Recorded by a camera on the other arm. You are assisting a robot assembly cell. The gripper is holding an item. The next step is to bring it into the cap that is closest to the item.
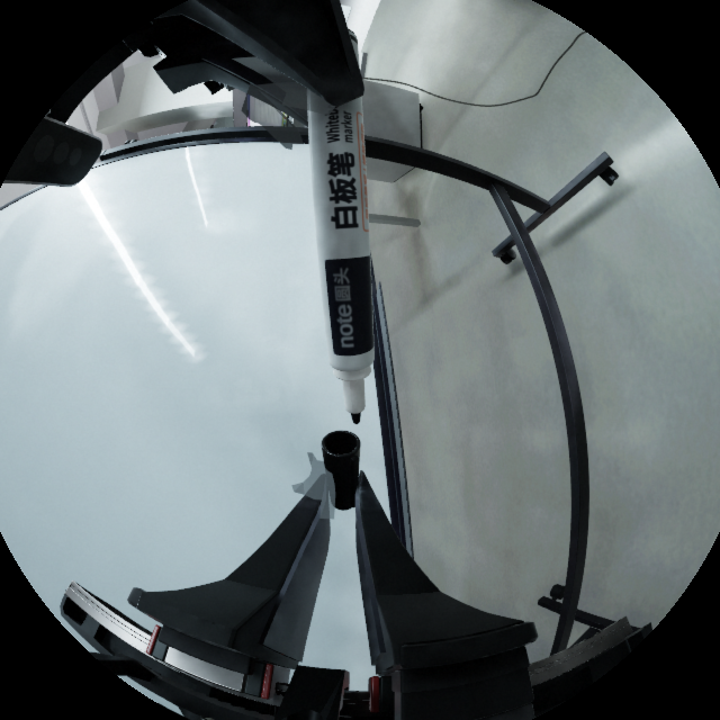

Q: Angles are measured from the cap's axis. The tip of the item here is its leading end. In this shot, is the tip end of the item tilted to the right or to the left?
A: It's tilted to the right.
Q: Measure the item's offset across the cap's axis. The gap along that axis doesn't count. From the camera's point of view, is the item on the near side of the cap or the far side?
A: The far side.
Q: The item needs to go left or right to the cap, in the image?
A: Left
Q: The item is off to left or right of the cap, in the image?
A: Right
